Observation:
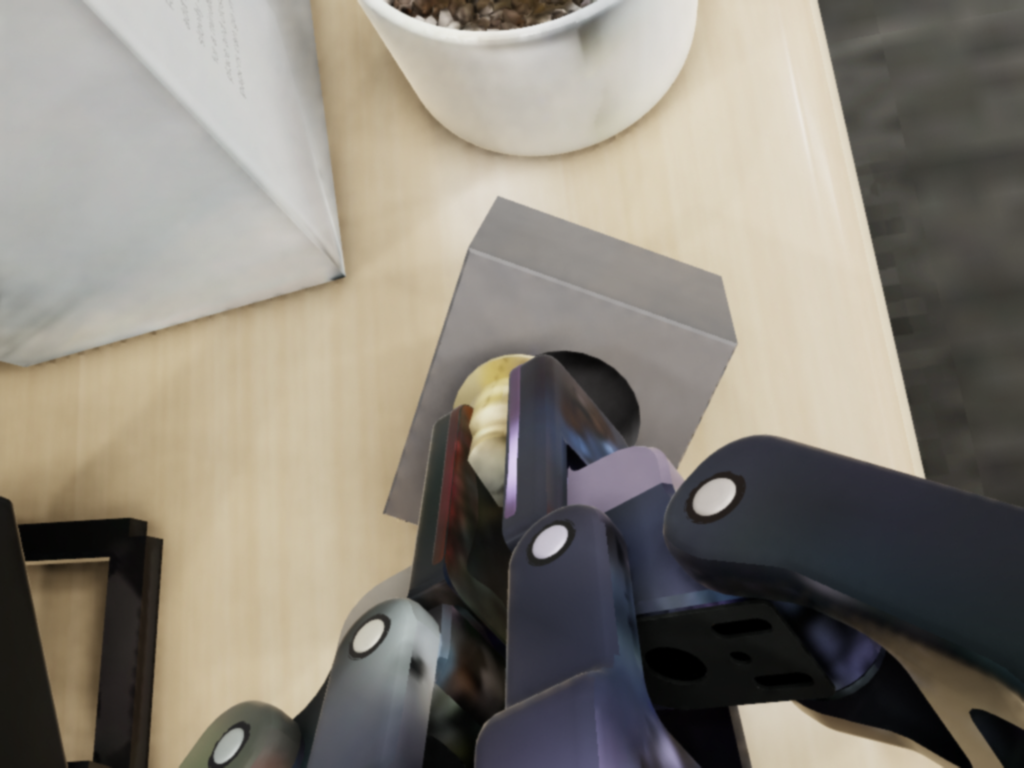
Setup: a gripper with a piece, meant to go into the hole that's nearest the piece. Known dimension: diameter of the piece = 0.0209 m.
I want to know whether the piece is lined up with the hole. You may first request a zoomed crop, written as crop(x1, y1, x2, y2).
crop(430, 230, 780, 580)
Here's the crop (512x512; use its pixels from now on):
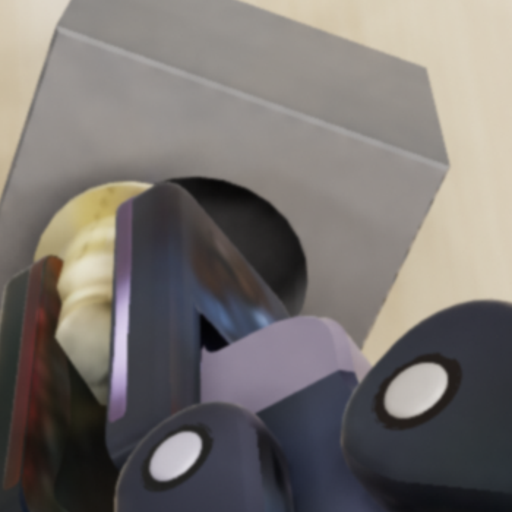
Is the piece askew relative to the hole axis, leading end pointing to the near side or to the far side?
Far side
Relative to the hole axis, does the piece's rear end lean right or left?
Left
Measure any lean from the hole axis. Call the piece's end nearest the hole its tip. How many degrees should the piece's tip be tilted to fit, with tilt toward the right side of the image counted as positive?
-4°
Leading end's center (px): [131, 277]
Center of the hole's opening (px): [197, 277]
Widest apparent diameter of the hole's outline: 219 px
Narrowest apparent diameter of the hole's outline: 193 px
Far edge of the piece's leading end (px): [113, 366]
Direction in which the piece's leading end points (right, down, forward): [0.17, -0.27, 0.95]
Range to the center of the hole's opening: 15.0 cm
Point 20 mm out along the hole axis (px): [182, 372]
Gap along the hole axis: 3.3 mm
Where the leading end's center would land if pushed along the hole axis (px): [135, 263]
